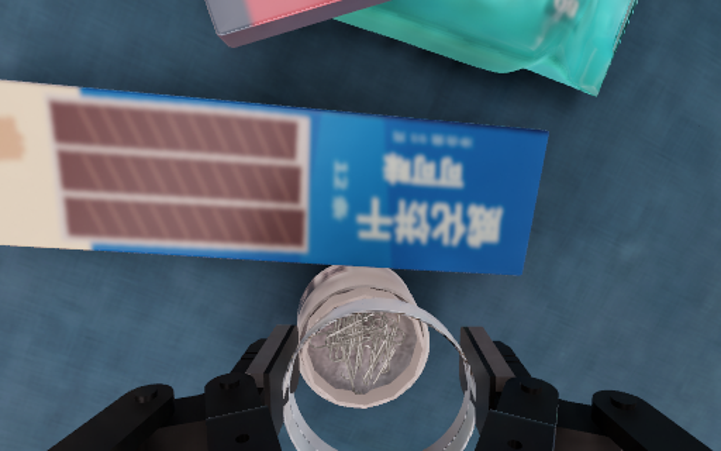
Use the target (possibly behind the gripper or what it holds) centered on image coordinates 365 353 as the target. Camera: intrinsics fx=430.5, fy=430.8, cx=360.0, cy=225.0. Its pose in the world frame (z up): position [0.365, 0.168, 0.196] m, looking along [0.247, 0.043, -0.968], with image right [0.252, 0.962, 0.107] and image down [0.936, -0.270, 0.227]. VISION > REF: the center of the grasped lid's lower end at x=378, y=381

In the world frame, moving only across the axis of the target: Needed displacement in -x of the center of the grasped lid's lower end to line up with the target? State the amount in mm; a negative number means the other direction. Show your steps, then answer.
Move right ≈ -2.3 mm, along [0.04, 1.00, 0.00]
Move away from the camera ≈ 8.3 mm, along [1.00, -0.04, 0.00]
x: -2.3 × 0.04 + 8.3 × 1.0 = 8.2 mm
Answer: -8.2
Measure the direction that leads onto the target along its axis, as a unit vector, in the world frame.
[0.00, 0.00, -1.00]
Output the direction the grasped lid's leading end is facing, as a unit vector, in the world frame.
[0.12, 0.12, -0.99]
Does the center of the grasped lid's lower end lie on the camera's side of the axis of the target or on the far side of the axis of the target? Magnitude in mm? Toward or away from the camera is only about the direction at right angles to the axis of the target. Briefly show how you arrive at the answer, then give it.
Leading end at x=378, y=381, target at x=365, y=353
Gap along the axis ≈ 33.1 mm
Pushed straight on, it lands at x=366, y=334
Its miss has a component of 18.6 px towards the camera
Scale that way ≈ 2.23 px/mm
Offset = 18.6 / 2.23 = 8.3 mm
Answer: Camera's side, 8.3 mm
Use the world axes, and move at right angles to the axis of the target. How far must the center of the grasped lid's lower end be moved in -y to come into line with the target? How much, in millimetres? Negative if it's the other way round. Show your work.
Move right ≈ -2.3 mm, along [0.04, 1.00, 0.00]
Move away from the camera ≈ 8.3 mm, along [1.00, -0.04, 0.00]
y: -2.3 × 1.0 + 8.3 × -0.04 = -2.6 mm
Answer: 2.6
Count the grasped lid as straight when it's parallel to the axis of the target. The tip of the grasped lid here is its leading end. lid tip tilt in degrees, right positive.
7
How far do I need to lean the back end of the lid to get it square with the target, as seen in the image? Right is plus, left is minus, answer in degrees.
7°
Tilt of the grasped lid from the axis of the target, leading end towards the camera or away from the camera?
Away
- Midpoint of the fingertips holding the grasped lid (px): x=378, y=354
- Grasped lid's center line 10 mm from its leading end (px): x=378, y=398
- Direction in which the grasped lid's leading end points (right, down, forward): [0.04, -0.15, 0.99]
